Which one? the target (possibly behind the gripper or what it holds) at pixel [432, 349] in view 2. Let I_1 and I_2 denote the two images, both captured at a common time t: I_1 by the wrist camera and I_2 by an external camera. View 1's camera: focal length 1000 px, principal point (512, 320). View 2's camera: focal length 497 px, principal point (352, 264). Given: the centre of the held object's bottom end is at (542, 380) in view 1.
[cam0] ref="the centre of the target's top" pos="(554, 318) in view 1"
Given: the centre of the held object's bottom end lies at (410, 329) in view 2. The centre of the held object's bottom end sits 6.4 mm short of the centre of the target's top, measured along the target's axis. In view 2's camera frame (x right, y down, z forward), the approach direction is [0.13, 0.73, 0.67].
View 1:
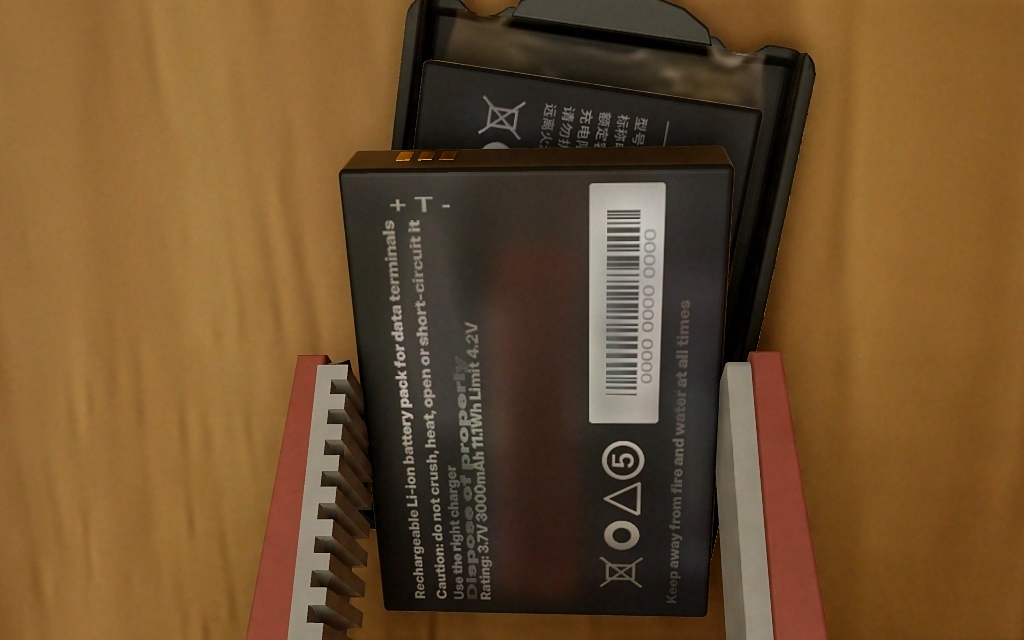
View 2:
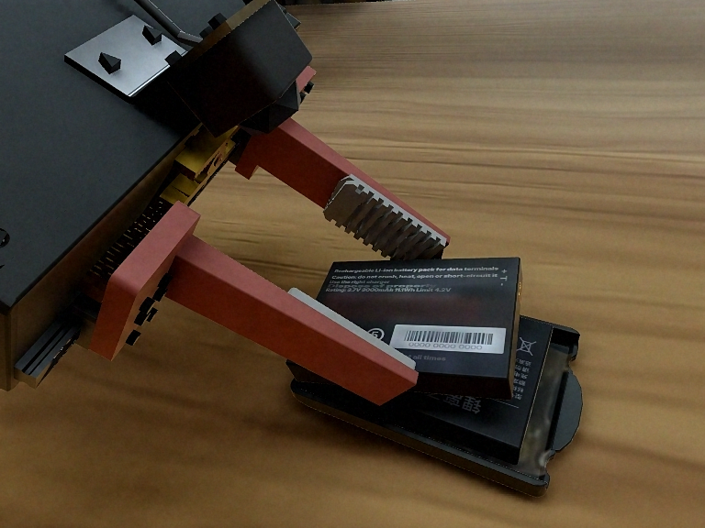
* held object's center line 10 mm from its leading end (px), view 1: (539, 414)
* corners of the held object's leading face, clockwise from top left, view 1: (353, 149), (725, 143), (700, 575), (395, 569)
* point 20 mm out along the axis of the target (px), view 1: (549, 355)
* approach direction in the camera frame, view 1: [0.08, -0.24, 0.97]
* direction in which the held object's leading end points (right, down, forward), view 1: [0.07, -0.41, 0.91]
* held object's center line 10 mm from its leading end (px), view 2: (404, 309)
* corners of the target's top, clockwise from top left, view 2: (370, 277), (555, 324), (521, 451), (308, 374)
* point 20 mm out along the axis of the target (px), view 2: (431, 309)
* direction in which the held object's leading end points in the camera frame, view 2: [0.30, 0.74, 0.61]
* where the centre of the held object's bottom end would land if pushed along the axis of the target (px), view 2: (411, 341)
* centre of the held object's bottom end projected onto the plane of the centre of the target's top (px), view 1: (544, 367)

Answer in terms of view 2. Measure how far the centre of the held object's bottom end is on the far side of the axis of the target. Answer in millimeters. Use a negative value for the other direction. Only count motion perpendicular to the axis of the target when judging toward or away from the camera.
3.4

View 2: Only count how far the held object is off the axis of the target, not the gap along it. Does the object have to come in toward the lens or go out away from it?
in

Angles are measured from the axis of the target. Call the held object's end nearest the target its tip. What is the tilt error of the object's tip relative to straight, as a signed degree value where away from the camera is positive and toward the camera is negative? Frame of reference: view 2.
-2.1°

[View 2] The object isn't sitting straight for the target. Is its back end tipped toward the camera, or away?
Away

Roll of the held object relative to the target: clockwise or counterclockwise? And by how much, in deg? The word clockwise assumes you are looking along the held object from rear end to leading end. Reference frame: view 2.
counterclockwise, 9.3°

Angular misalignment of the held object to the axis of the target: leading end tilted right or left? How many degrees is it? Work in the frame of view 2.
right, 10.2°

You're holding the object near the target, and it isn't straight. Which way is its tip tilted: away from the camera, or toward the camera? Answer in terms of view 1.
toward

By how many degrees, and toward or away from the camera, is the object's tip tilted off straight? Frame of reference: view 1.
10.2 degrees, toward the camera.
